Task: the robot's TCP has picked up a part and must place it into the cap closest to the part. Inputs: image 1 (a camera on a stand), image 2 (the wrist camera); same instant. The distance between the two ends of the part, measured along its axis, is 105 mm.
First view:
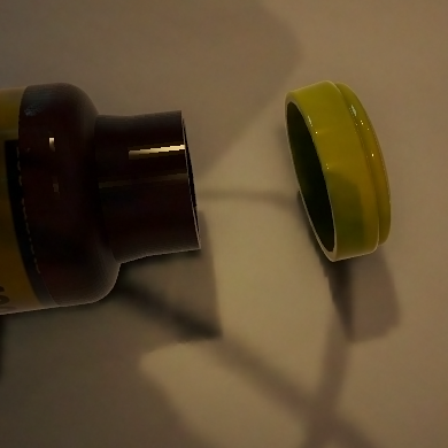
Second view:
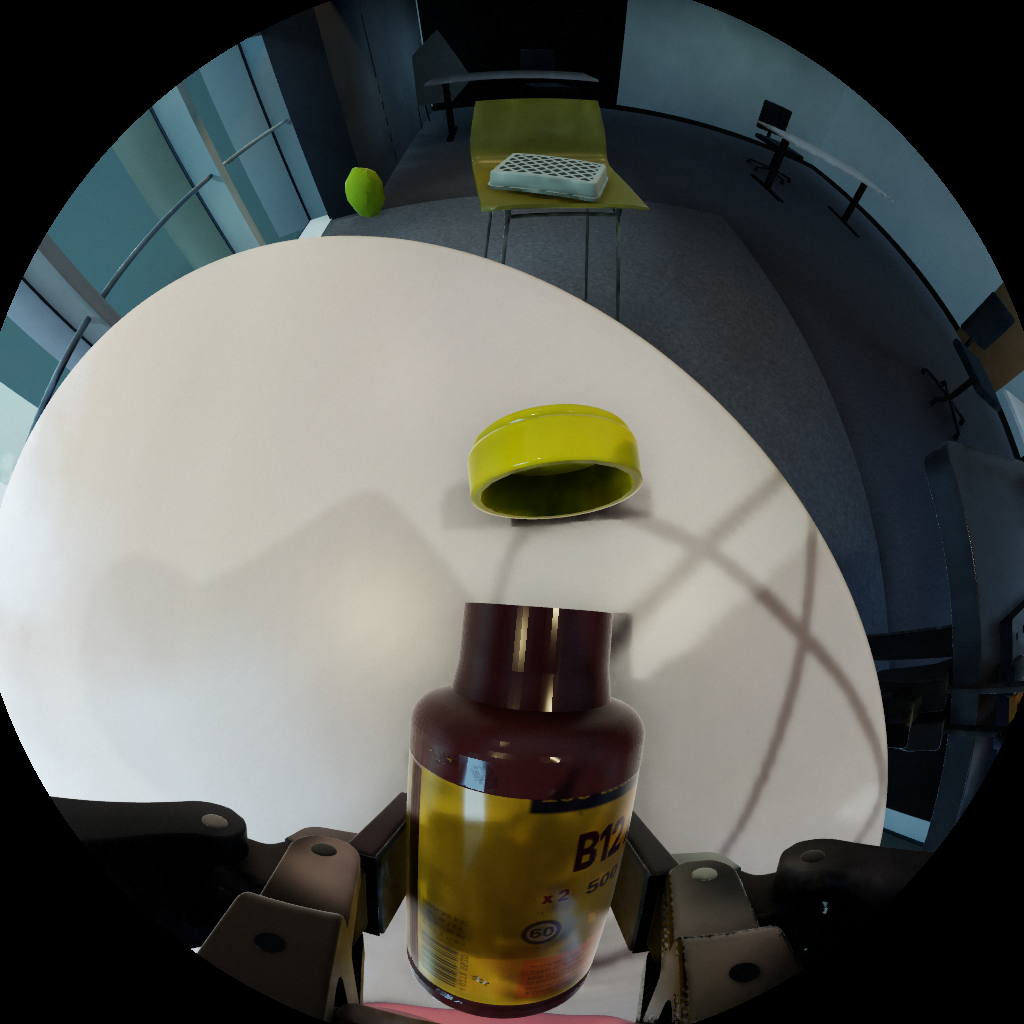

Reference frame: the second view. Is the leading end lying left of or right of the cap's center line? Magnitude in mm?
left, 6.6 mm
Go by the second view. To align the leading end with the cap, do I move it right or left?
right
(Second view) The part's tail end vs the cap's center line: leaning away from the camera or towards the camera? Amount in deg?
towards, 1 degree
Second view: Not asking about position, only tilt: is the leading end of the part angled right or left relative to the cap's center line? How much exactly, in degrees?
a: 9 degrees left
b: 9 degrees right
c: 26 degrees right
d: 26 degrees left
b
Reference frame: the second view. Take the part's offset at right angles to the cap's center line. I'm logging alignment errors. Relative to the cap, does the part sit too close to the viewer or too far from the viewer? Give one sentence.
It sits too close to the viewer.
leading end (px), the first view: [191, 179]
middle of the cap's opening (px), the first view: [309, 177]
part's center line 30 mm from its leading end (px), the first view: [53, 196]
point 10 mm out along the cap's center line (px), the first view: [267, 189]
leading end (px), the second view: [538, 610]
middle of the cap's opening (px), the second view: [557, 495]
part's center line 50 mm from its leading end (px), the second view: [517, 822]
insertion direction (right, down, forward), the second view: [-0.07, -0.96, 0.29]
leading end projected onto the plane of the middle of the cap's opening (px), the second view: [528, 495]
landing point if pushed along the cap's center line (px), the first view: [300, 150]
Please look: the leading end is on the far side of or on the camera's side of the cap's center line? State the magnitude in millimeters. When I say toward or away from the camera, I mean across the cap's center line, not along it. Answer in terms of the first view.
far side, 2.2 mm
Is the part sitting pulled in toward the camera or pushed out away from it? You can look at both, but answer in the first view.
Pushed out away from the camera, 2.2 mm.
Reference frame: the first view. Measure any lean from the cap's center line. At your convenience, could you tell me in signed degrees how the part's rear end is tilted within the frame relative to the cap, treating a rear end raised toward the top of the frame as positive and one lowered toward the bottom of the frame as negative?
+8°
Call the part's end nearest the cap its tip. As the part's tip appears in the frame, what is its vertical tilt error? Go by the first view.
Tip tilted down
